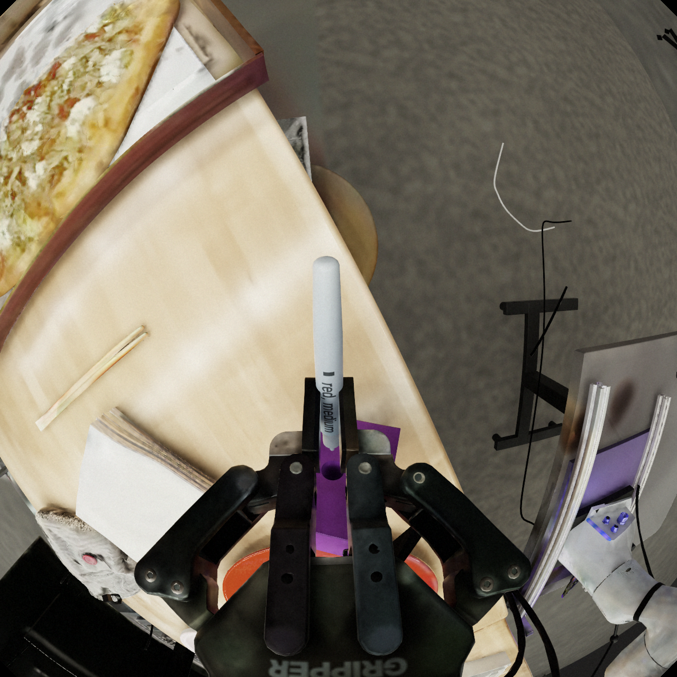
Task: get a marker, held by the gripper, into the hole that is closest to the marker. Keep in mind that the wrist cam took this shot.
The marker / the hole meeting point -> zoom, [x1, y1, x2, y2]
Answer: [250, 390, 370, 510]
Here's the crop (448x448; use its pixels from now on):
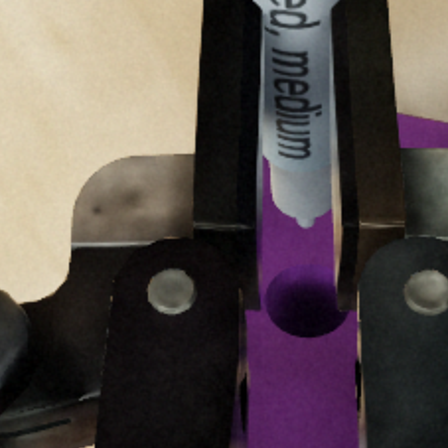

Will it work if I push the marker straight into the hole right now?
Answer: Yes. It's lined up and straight, so guide it straight in.
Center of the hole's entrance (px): x=308, y=300
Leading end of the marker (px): x=306, y=223
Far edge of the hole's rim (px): x=307, y=263
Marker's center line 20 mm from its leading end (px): x=303, y=146
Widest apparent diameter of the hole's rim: 86 px
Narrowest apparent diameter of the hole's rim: 73 px
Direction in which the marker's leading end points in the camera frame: [0.00, 0.77, 0.63]
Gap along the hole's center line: 24 mm
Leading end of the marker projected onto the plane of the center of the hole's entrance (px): x=307, y=299
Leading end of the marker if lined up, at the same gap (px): x=306, y=224
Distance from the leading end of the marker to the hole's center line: 0 mm
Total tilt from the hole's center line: 1 degree
